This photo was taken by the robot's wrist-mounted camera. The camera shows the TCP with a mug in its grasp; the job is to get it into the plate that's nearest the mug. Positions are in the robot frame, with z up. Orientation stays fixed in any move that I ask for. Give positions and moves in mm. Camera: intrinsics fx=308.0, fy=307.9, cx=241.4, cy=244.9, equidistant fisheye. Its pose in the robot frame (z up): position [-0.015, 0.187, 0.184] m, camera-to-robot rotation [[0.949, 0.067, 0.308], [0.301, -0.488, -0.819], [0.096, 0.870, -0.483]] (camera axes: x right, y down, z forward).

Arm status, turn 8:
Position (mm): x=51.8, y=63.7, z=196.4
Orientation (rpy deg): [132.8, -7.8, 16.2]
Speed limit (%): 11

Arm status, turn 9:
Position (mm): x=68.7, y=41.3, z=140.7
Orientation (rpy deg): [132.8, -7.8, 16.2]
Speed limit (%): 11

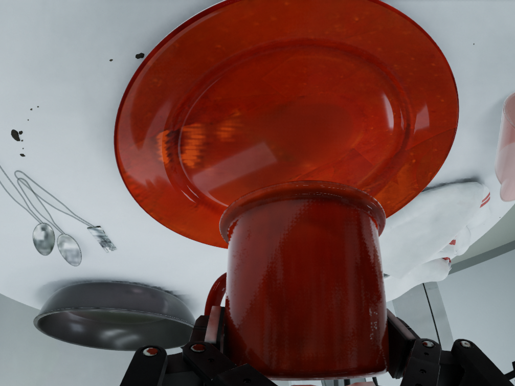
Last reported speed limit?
11%
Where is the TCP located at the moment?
x=68.7, y=41.3, z=140.7
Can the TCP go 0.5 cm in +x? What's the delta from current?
x=5.0, y=0.0, z=0.0
